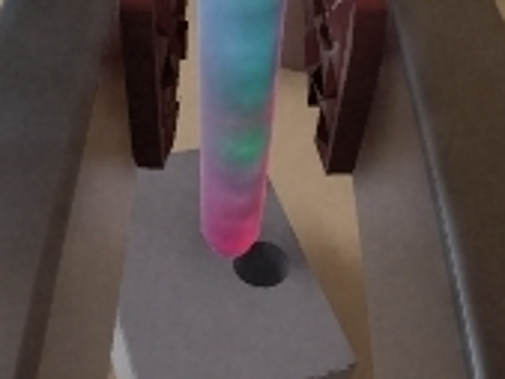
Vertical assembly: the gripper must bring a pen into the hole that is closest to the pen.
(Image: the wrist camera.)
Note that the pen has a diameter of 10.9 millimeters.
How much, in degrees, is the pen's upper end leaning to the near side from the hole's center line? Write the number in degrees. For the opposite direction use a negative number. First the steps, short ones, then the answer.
If it were straight, the pen would be seen about 34° from end-on
It's seen about 25° from end-on
Its upper end leans 34 - 25 = 9° to the near side, so its lower end points to the far side
So: 9

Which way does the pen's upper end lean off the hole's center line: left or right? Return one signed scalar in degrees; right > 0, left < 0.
-3

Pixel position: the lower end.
(230, 240)

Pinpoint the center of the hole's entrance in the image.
(261, 264)

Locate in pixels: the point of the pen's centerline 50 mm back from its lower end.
(237, 92)

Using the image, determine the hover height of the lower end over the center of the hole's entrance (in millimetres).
8.4 mm

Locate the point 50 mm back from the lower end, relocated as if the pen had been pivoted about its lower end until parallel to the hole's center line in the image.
(261, 57)

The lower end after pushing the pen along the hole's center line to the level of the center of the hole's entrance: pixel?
(226, 261)

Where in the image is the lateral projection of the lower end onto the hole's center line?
(266, 242)
